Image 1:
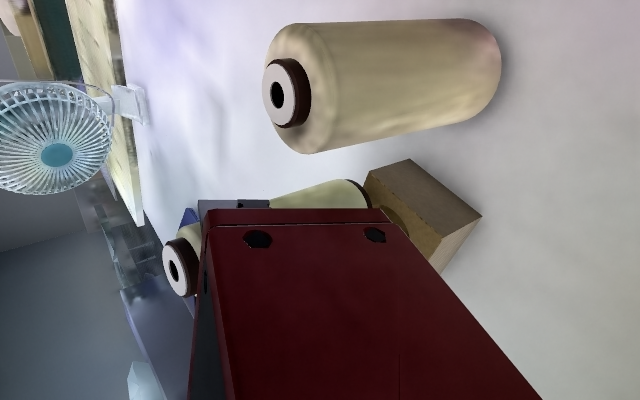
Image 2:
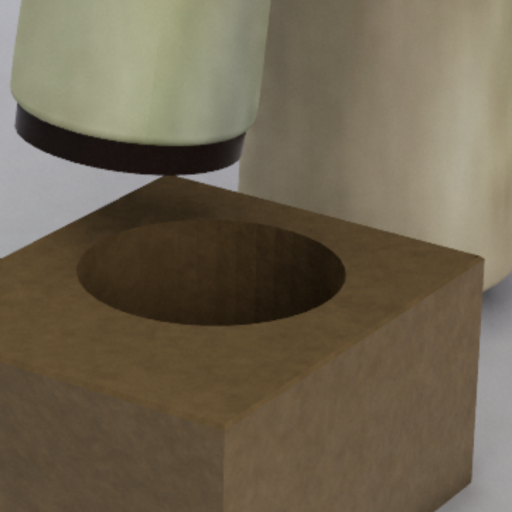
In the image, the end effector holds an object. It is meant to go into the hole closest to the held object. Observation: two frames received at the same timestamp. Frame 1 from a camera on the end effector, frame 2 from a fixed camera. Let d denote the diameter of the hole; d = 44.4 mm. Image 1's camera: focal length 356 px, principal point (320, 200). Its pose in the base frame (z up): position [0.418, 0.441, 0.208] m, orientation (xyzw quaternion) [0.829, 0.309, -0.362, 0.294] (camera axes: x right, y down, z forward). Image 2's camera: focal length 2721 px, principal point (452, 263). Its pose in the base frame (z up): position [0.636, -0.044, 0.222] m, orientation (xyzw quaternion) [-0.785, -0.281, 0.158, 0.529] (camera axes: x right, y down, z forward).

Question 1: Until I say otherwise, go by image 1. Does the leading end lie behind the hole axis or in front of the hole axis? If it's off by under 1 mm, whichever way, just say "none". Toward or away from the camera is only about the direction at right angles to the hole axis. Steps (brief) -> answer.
Image 1: leading end at (349, 207), hole at (384, 235)
Image 2: leading end at (129, 137), hole at (211, 270)
Let g be the gap along the axis, d the offset away from image 1's camera, and s the offset downward in image 1
s ≈ -26.4 mm
In image 1 it looks 12.1 mm out along the axis: 0.75 g + 0.66 d + 0.05 s = 12.1
In image 2 it looks 22.5 mm out along the axis: 0.92 g - 0.17 d - 0.36 s = 22.5
Solving: g = 14.8 mm, d = 3.5 mm
=> Behind
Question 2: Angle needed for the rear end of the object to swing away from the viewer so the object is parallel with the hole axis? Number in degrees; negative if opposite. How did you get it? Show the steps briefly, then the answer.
If it were straight, the object would be seen about 51° from end-on
It's seen about 44° from end-on
Its rear end leans 51 - 44 = 7° toward the viewer, so its leading end points away from the viewer
=> +7
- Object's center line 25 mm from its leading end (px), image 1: (323, 217)
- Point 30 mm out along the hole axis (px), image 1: (351, 251)
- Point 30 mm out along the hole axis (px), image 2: (214, 99)
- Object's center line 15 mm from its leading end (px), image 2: (139, 52)
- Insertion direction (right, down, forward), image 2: [-0.05, 0.92, 0.39]
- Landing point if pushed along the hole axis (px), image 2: (129, 217)
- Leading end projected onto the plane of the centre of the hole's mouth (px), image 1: (365, 201)
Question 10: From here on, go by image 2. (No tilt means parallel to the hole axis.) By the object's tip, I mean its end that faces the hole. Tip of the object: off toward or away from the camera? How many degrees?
Toward, 3°
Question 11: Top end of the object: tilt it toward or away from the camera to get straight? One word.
toward
